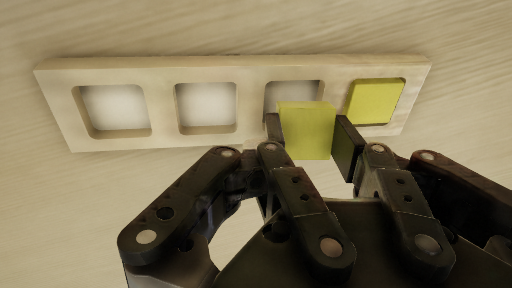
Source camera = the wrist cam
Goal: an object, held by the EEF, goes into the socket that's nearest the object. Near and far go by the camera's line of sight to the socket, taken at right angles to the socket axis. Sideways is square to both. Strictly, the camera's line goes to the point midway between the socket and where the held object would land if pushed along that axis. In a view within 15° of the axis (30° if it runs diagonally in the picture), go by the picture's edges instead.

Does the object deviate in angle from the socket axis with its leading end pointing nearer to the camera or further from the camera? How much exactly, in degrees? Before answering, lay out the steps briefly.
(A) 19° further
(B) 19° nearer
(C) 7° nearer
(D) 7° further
Leading end at (300, 125)
10 mm back along its center line: (303, 131)
If it were straight, that would be at (304, 136)
The difference has a component of 4.3 px nearer to the camera
At about 1.3 px/mm, that's 4.3 / 1.3 = 3.3 mm
Its tail end leans asin(3.3 / 10) = 19° that way, so its leading end points further from the camera
Answer: A
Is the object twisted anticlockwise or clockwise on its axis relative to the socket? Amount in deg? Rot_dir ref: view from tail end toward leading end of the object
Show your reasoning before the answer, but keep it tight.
Across its leading end, its midline runs from (275, 125) to (325, 125)
Matched to the socket, that would run from (275, 125) to (325, 125)
So it's rolled about 0°
Answer: 0°
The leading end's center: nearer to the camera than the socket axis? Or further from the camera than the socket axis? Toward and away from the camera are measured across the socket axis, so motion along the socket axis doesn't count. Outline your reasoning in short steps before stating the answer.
Leading end at (300, 125), socket at (292, 107)
Gap along the axis ≈ 8.9 mm
Pushed straight in, it lands at (296, 117)
Its miss has a component of 10.8 px further from the camera
Scale that way ≈ 1.29 px/mm
Offset = 10.8 / 1.29 = 8.4 mm
Answer: Further
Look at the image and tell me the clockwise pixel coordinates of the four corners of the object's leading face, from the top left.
(276, 100), (328, 100), (323, 149), (273, 149)
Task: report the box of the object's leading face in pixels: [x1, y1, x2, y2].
[273, 100, 328, 149]
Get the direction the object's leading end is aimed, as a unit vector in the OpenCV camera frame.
[-0.05, -0.37, 0.93]
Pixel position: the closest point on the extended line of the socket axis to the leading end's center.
(295, 115)
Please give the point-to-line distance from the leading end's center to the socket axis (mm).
8.4 mm
